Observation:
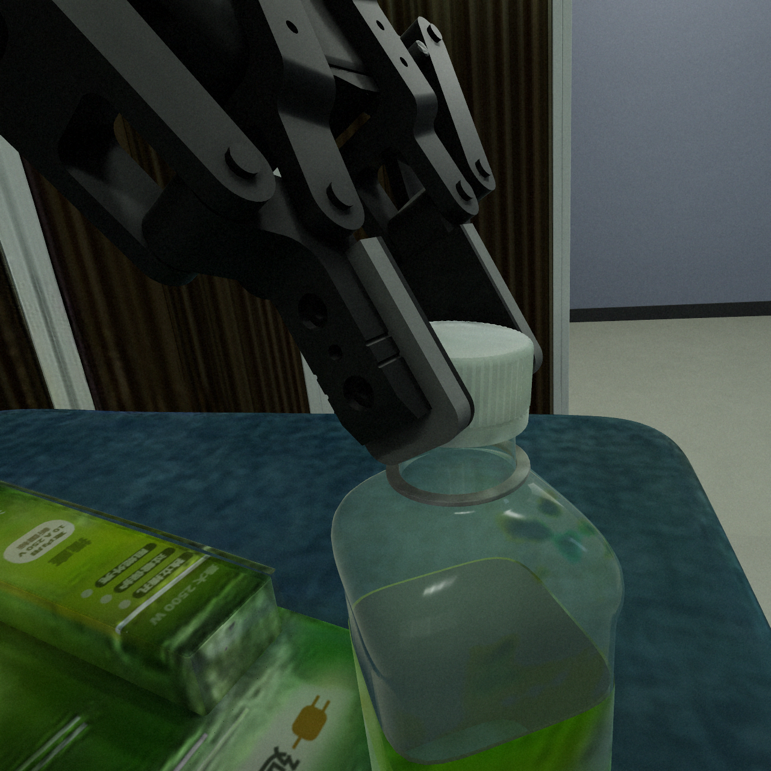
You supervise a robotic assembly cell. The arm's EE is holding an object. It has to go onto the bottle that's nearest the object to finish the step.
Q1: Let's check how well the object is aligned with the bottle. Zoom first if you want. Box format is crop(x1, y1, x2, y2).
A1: crop(350, 300, 620, 570)
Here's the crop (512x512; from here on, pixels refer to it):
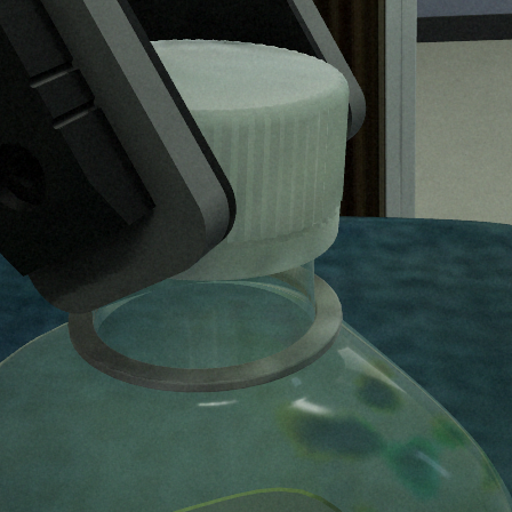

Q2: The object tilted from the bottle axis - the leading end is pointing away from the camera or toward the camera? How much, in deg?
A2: 0.8° toward

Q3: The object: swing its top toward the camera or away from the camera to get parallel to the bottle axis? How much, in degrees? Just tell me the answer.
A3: 0.8° toward

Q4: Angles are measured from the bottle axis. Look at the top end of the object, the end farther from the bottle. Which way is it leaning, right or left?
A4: Right

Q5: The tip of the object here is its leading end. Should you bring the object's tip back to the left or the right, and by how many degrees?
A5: The right, 5.2°

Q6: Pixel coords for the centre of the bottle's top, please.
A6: [202, 308]

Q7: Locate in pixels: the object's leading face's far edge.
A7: [190, 170]

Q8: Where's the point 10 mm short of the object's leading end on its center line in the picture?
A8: [196, 136]

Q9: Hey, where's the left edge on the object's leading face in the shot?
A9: [54, 216]

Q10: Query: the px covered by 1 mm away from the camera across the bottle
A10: 4.1

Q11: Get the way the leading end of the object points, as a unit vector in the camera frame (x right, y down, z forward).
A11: [0.01, 0.94, 0.34]

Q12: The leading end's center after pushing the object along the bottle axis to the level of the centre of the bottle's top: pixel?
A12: [200, 308]

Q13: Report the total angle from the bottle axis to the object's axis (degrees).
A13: 5.3
